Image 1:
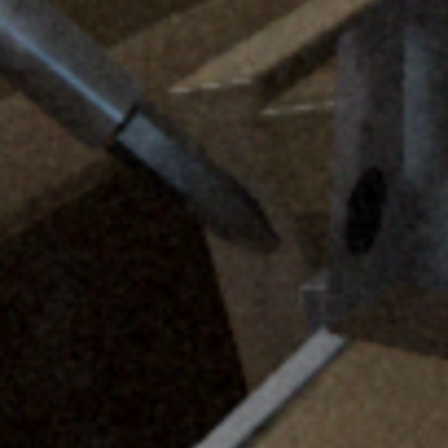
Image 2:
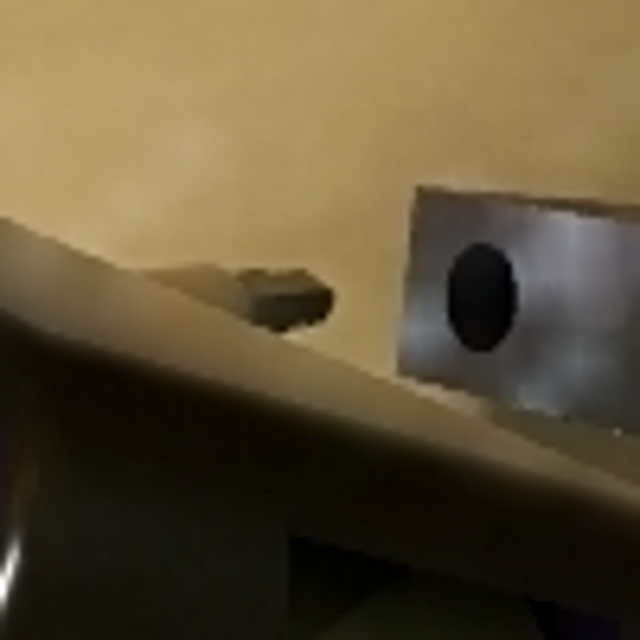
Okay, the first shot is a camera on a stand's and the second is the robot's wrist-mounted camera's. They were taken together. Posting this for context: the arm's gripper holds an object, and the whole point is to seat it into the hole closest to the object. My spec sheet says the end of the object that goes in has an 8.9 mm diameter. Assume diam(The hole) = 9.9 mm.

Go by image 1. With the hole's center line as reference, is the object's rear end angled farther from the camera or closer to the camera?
farther
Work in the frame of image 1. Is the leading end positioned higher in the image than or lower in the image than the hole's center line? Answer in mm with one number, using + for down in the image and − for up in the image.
6.2
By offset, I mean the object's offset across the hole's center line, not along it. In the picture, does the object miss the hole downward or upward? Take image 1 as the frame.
It misses downward in the picture.
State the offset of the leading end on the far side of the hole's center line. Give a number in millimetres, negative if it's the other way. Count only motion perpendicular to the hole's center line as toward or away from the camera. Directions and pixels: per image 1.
-4.4
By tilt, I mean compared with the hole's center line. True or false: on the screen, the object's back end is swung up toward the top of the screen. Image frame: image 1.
True
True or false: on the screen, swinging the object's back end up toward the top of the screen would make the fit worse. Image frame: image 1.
True
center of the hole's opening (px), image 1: [364, 211]
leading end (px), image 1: [274, 249]
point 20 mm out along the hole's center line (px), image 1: [200, 170]
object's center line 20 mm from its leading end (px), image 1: [131, 129]
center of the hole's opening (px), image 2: [480, 297]
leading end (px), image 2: [326, 296]
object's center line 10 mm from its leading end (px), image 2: [274, 304]
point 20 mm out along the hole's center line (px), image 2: [299, 285]
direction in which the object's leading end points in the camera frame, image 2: [0.62, 0.03, 0.78]
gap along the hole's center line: 11.4 mm
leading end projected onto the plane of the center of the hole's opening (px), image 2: [427, 303]
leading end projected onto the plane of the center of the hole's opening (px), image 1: [369, 271]
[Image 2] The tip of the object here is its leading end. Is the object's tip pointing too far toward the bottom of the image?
No
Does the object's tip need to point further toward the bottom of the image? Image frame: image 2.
Yes
